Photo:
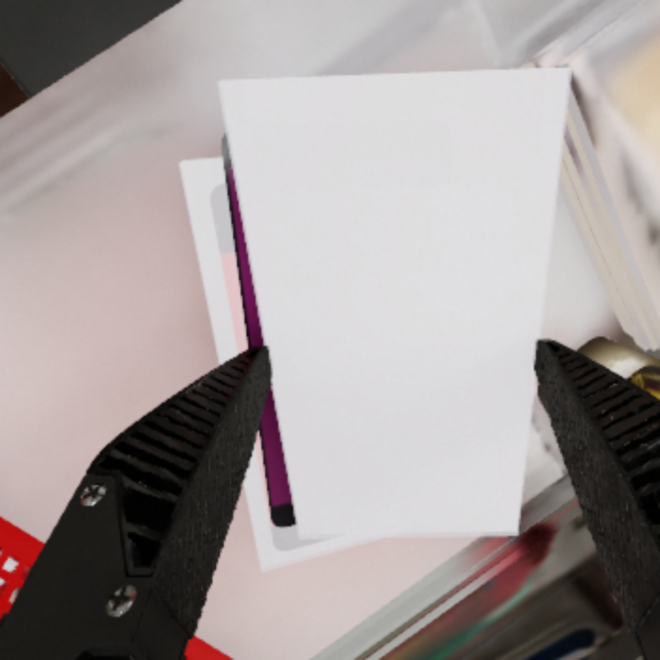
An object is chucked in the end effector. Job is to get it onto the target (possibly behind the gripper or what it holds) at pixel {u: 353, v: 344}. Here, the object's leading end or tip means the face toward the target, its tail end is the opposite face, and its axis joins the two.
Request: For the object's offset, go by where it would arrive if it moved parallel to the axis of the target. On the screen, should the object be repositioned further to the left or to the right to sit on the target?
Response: It should be repositioned further to the left.
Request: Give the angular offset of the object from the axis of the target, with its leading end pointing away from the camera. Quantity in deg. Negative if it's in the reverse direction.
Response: -1
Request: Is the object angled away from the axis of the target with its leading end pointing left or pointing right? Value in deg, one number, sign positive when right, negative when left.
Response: +16
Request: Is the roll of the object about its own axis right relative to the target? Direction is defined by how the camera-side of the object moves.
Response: no
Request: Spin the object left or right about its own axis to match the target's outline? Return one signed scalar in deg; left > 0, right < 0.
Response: -2
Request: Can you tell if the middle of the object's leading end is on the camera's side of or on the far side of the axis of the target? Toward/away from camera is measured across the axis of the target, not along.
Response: camera's side
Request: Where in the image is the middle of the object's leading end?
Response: [402, 356]
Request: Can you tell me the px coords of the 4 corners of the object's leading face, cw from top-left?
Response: [219, 80], [569, 67], [516, 530], [300, 534]
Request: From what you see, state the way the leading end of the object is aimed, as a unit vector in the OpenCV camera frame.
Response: [0.01, -0.39, 0.92]
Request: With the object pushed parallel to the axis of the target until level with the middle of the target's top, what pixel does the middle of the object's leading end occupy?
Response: [386, 325]
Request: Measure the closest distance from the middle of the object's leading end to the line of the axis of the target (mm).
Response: 14 mm
